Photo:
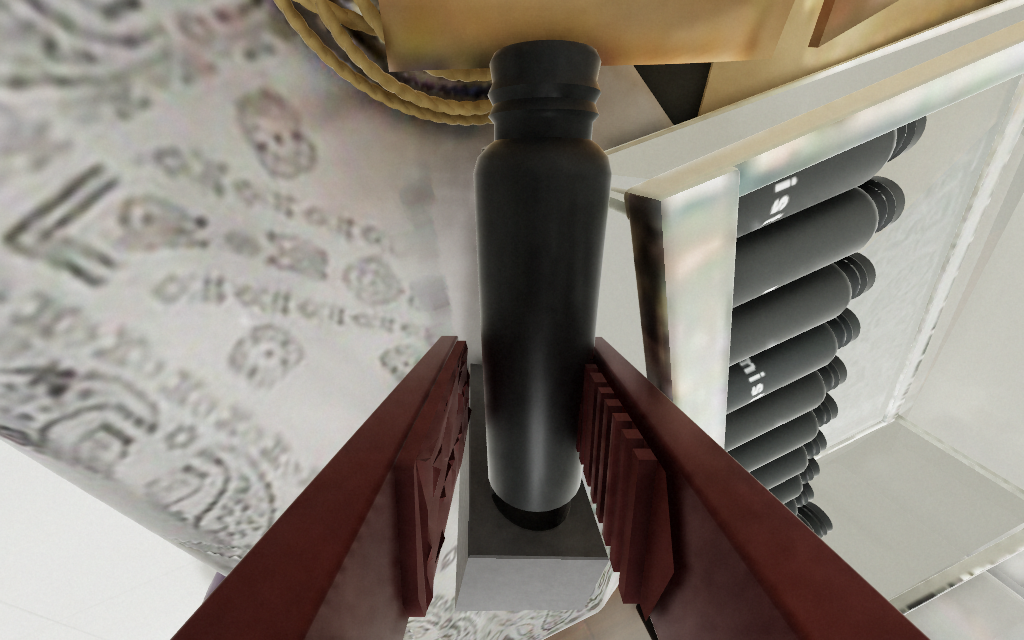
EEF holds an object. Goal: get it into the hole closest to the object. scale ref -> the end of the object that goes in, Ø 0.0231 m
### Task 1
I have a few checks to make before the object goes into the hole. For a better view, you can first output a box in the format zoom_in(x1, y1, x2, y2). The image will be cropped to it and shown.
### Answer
zoom_in(260, 40, 860, 640)
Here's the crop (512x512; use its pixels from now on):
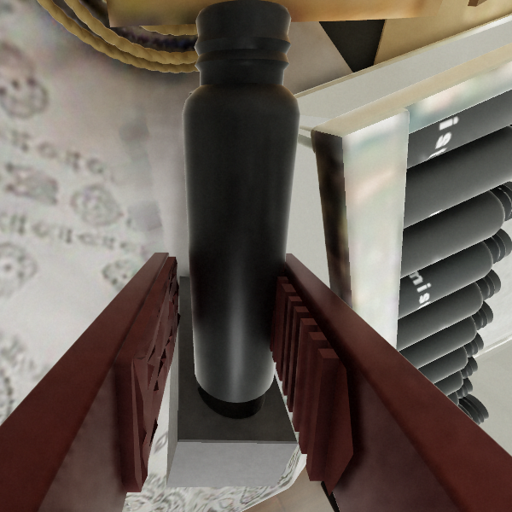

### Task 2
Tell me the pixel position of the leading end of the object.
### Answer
(234, 370)

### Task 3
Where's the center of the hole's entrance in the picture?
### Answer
(231, 384)

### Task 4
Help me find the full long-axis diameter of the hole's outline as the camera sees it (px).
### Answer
73

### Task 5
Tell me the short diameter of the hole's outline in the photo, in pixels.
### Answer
57

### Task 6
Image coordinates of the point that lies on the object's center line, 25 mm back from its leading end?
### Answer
(236, 300)

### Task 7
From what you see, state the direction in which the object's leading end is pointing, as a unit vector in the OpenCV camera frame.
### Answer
[0.01, 0.91, 0.41]

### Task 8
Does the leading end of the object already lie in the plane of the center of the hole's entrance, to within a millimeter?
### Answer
No

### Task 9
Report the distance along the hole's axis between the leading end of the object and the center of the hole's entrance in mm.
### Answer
18.1 mm

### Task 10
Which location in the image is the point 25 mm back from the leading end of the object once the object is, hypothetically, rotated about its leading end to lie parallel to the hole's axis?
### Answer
(256, 302)

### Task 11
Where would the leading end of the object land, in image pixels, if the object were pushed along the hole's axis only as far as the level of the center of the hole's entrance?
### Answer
(221, 410)

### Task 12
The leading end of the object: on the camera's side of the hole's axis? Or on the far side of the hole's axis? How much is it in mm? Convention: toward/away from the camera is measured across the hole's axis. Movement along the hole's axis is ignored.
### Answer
10.8 mm to the camera's side

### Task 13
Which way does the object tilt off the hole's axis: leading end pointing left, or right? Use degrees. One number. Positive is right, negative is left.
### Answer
12

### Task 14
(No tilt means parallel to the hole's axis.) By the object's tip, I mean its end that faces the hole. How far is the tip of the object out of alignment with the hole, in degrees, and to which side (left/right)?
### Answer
12 degrees, right
